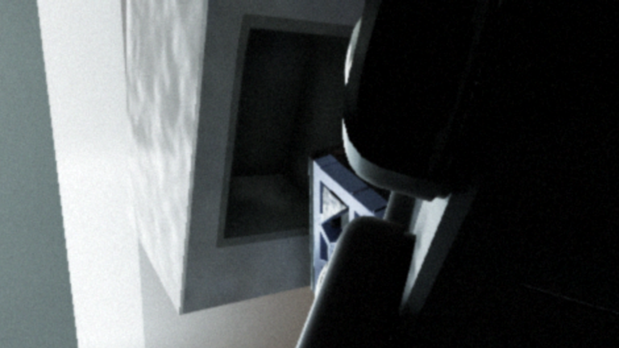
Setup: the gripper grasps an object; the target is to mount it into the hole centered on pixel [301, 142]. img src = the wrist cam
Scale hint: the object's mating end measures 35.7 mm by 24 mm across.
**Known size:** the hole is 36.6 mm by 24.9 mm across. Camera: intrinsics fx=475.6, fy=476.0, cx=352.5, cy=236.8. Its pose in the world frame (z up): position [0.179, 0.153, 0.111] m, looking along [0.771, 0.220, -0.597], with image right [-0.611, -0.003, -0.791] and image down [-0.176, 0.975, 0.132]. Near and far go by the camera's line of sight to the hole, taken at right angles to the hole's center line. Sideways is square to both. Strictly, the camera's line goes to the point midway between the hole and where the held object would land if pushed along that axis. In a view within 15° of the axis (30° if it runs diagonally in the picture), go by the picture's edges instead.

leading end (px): (354, 210)
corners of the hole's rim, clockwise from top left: (249, 20), (383, 41), (336, 223), (221, 239)
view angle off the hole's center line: 39 degrees
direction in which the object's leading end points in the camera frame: [-0.57, -0.53, 0.63]
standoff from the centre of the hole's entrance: 1.0 mm
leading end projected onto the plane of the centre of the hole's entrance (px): (351, 208)
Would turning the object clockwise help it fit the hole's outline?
Yes.
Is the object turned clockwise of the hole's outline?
No.
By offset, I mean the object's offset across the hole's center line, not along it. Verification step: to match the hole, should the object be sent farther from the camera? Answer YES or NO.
NO
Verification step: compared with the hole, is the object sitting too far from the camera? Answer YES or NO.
YES
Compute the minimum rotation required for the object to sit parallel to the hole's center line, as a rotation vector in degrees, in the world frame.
[0, 0, 0]
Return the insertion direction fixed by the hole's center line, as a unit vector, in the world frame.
[0.92, -0.38, 0.00]
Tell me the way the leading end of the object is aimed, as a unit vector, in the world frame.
[0.92, -0.38, 0.00]
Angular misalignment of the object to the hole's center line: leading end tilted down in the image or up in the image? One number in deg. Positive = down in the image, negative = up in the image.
0
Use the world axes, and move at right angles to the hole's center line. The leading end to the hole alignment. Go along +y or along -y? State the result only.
-y
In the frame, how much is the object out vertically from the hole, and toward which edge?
3.3 mm, toward the bottom edge
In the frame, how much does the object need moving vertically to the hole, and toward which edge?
3.3 mm, toward the top edge
